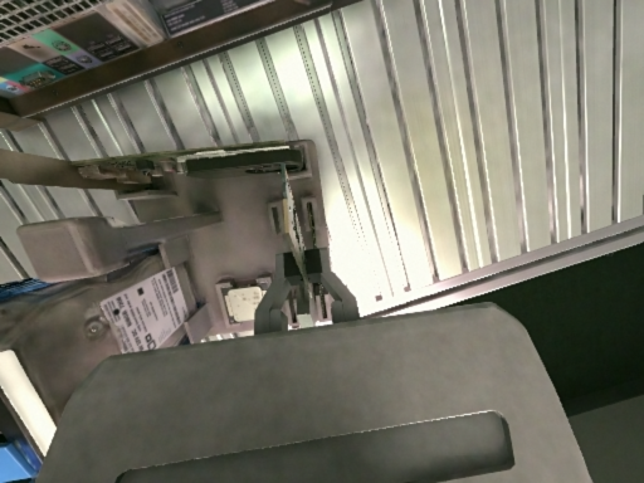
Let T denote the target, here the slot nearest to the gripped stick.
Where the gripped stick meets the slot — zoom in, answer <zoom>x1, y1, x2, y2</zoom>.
<zoom>210, 160, 390, 340</zoom>
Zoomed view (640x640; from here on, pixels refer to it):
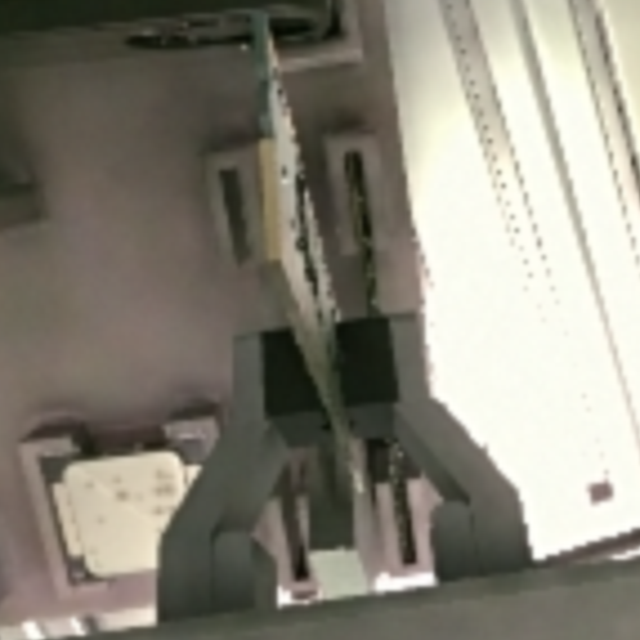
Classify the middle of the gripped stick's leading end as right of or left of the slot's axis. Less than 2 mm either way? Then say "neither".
right
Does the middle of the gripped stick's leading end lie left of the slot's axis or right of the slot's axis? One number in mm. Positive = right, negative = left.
+8.8
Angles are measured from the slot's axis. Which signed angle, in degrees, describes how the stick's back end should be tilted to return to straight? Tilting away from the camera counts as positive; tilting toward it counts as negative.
+18.1°
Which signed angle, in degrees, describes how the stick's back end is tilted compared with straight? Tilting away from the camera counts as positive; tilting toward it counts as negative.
-18.1°
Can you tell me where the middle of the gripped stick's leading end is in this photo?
[355, 433]
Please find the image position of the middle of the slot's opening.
[327, 452]
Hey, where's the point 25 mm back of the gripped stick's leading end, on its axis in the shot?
[348, 409]
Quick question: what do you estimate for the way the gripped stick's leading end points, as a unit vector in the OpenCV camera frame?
[0.01, 0.41, 0.91]
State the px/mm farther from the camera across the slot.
3.2
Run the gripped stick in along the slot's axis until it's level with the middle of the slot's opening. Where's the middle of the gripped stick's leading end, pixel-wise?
[358, 443]
